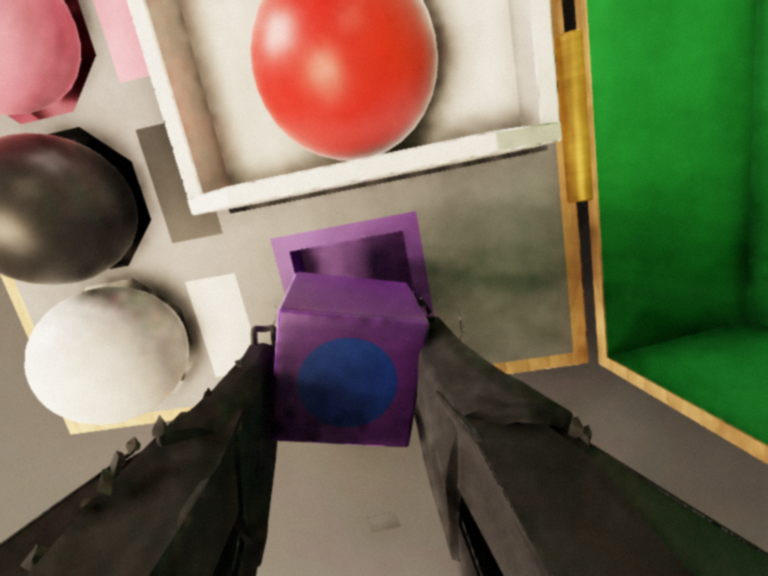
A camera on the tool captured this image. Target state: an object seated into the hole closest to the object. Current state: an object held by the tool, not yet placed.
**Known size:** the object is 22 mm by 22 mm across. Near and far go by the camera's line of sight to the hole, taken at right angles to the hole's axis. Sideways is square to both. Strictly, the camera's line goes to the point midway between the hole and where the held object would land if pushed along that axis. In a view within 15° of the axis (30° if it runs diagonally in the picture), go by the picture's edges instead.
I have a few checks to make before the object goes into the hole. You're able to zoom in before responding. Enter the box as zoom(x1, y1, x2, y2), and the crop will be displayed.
zoom(200, 160, 500, 460)
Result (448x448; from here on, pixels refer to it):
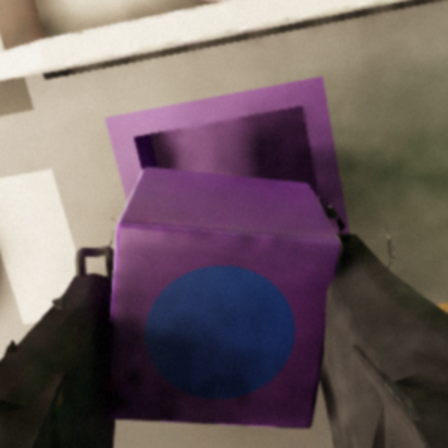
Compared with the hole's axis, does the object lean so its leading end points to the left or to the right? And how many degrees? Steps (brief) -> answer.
Leading end at (219, 252)
20 mm back along its center line: (220, 324)
If it were straight, that would be at (188, 322)
The difference has a component of 30.3 px to the right
At about 9.67 px/mm, that's 30.3 / 9.67 = 3.1 mm
Its rear end leans asin(3.1 / 20) = 9° that way, so its leading end points to the left
Answer: left, 9°
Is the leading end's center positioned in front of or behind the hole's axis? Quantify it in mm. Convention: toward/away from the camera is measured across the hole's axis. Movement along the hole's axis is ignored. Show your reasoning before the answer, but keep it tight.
Leading end at (219, 252), hole at (234, 204)
Gap along the axis ≈ 9.6 mm
Pushed straight in, it lands at (229, 229)
Its miss has a component of 24.4 px away from the viewer
Scale that way ≈ 6.33 px/mm
Offset = 24.4 / 6.33 = 3.9 mm
Answer: behind, 3.9 mm
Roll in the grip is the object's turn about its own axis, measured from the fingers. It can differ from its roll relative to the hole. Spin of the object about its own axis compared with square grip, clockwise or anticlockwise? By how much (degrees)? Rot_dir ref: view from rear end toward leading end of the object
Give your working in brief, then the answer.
Across its leading end, its midline runs from (136, 245) to (299, 259)
Square in the fingers, that would run from (136, 257) to (300, 247)
So it's rolled about 9° clockwise
Answer: clockwise, 9°
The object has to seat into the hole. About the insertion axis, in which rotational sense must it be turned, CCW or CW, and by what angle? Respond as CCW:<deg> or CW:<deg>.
CCW:17
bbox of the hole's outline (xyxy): [132, 107, 331, 292]
